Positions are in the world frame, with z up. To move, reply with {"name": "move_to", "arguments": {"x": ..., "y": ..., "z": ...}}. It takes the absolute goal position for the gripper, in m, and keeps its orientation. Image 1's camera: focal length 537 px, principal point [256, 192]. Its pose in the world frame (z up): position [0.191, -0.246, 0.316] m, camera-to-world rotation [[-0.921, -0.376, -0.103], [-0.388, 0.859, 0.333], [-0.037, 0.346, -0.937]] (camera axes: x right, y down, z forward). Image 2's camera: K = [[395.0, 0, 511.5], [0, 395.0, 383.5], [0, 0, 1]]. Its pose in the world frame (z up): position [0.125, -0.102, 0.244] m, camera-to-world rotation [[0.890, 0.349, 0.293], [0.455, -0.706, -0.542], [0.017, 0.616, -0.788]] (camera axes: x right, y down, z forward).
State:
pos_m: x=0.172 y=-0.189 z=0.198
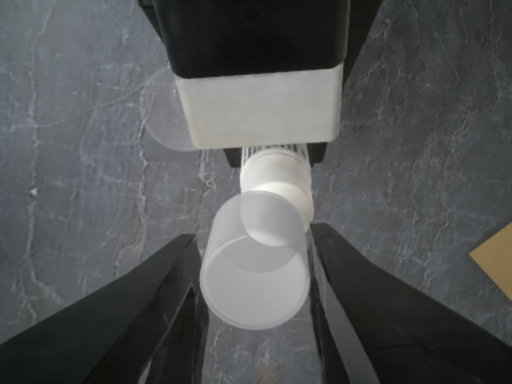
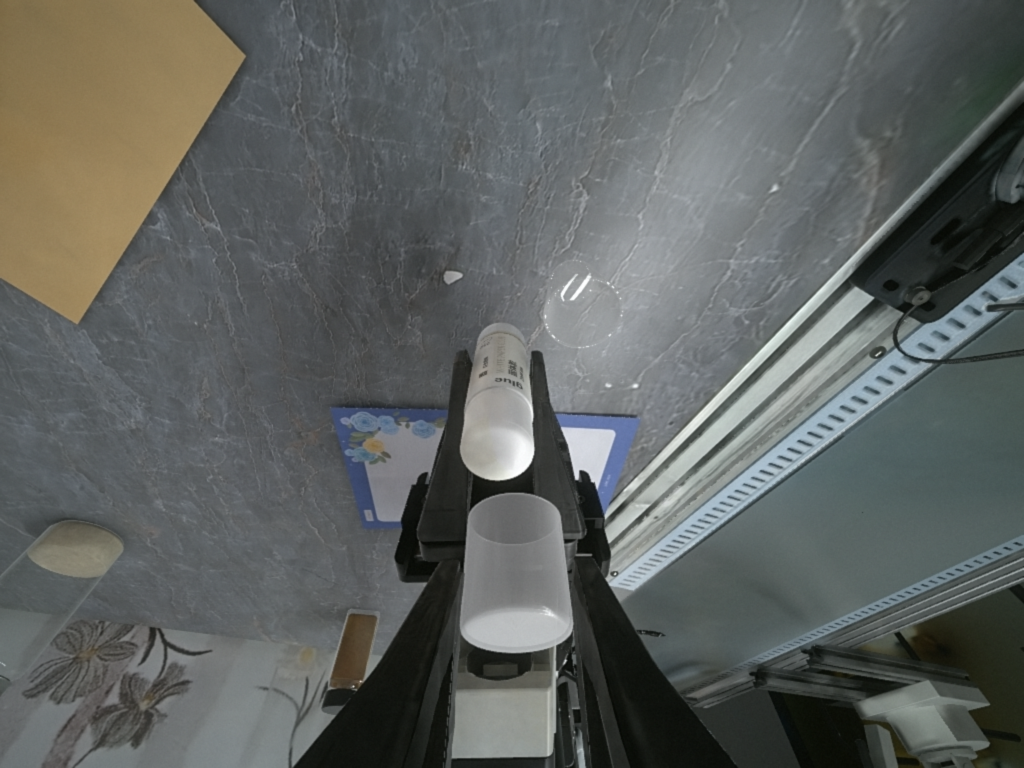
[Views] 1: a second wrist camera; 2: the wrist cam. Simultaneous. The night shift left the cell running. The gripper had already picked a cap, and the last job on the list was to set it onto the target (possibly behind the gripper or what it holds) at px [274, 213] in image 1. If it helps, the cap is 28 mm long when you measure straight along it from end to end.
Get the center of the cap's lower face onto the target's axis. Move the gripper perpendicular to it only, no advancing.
{"name": "move_to", "arguments": {"x": 0.167, "y": -0.190, "z": 0.198}}
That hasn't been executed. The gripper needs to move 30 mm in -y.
{"name": "move_to", "arguments": {"x": 0.172, "y": -0.219, "z": 0.198}}
